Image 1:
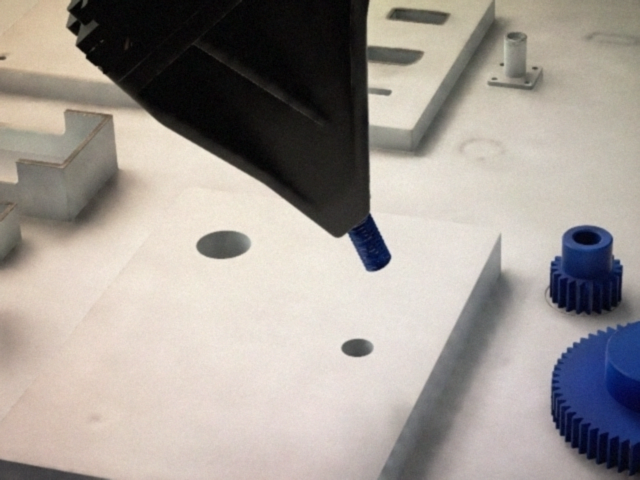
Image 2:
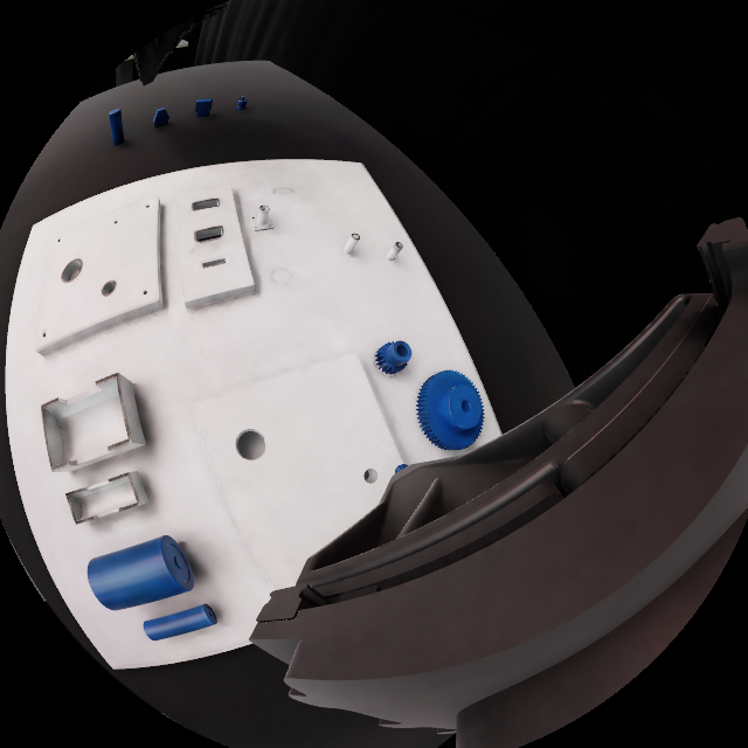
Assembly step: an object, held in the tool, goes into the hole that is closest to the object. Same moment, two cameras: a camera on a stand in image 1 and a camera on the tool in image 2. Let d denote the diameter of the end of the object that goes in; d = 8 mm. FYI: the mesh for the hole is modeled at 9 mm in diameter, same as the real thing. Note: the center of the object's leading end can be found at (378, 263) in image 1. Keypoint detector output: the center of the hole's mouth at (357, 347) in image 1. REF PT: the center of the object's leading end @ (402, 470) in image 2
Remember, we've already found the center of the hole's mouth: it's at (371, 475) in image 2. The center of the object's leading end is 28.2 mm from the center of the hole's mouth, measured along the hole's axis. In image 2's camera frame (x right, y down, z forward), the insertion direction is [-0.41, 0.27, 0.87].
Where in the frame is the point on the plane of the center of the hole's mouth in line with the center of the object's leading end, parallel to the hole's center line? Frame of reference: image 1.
(380, 348)
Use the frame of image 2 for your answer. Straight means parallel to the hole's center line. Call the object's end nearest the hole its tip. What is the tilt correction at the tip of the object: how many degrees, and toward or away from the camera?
14° toward the camera
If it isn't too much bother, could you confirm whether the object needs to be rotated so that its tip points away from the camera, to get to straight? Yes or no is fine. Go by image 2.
No
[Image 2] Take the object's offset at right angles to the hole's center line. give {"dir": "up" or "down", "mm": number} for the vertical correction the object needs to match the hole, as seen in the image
{"dir": "down", "mm": 4.7}
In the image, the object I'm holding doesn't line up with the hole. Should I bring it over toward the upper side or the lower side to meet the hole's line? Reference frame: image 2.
lower
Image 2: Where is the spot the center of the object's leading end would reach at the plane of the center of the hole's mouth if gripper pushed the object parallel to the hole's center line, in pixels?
(378, 469)
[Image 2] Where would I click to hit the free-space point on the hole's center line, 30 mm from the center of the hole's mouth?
(395, 479)
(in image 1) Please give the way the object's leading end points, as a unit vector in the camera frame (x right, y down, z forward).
[0.40, 0.78, 0.48]
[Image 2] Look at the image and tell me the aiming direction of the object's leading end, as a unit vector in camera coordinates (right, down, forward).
[-0.14, 0.04, 0.99]
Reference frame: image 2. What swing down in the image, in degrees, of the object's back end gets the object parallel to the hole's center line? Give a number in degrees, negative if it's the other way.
-17
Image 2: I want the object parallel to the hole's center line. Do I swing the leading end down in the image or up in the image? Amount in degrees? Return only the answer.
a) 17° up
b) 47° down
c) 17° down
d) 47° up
c
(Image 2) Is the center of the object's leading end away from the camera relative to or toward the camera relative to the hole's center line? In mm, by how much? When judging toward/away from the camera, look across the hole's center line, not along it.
away, 4.6 mm
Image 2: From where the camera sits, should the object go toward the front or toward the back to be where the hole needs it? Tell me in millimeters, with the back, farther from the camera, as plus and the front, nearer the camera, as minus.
-4.6 mm
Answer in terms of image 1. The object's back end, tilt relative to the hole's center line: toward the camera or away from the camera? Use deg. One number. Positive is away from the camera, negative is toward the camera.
0
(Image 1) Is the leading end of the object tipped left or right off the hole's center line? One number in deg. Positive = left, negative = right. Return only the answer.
-22
